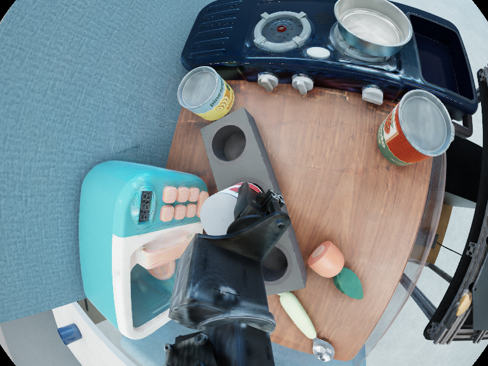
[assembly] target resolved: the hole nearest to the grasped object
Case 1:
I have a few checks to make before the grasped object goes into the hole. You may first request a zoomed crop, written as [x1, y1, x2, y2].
[200, 150, 300, 250]
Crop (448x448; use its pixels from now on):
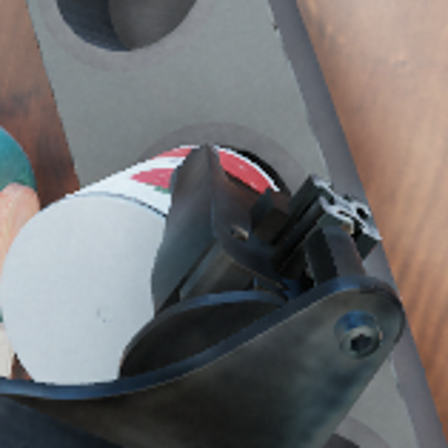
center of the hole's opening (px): (213, 234)
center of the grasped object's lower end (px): (205, 234)
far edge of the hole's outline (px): (131, 246)
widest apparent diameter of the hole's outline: 180 px
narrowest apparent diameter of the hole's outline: 168 px
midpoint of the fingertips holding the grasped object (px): (153, 284)
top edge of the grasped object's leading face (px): (186, 145)
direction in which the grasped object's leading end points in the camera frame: [0.32, -0.16, 0.94]
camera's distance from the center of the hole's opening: 23.0 cm
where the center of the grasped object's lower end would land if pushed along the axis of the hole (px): (220, 232)

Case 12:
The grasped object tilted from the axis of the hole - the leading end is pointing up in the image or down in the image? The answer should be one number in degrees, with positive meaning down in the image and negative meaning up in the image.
-12

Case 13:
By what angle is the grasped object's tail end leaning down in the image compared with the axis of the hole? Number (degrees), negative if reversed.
12

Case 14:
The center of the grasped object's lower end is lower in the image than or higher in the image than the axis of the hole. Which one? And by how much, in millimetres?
0.2 mm higher

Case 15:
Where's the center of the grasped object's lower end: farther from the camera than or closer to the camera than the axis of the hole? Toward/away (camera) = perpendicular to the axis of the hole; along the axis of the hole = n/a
closer

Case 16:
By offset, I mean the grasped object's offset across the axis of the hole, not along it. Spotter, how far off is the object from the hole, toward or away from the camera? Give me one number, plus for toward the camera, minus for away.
+2.0 mm

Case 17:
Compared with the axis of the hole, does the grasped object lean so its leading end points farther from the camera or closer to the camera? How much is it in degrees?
0°
